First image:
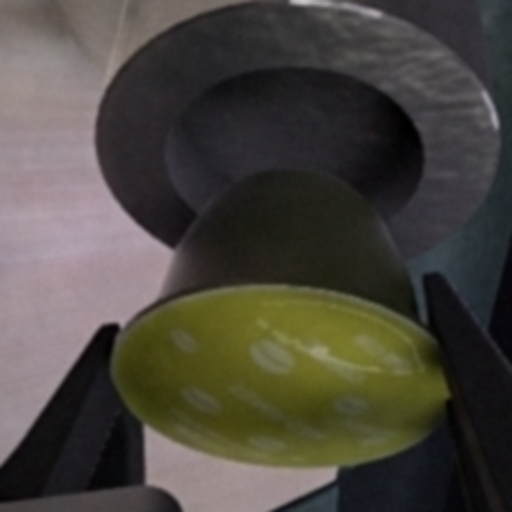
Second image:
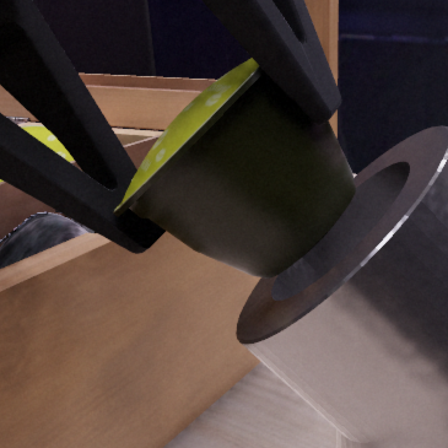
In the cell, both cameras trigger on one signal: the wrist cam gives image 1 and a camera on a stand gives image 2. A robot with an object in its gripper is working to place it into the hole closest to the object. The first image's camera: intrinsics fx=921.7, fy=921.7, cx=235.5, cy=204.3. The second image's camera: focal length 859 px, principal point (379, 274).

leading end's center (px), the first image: (291, 219)
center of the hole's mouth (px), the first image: (293, 165)
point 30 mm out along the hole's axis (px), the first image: (287, 305)
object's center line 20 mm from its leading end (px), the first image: (285, 310)
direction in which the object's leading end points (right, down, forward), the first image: [0.08, -0.74, 0.66]
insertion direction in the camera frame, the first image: [0.07, -0.75, 0.65]
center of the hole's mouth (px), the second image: (339, 229)
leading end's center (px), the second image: (313, 234)
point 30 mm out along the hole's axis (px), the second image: (248, 138)
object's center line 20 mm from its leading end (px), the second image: (249, 172)
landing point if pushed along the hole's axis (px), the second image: (328, 249)
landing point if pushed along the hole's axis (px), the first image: (292, 198)
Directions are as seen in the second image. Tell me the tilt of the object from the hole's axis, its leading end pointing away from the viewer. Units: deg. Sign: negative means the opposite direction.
-1
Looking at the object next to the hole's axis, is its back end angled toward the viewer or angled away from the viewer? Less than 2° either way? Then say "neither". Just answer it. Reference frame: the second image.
neither
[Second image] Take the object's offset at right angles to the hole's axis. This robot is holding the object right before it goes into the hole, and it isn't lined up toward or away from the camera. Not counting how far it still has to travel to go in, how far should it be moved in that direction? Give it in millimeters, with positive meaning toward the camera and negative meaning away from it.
-7.0 mm
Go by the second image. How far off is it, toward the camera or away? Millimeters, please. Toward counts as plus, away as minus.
+7.0 mm
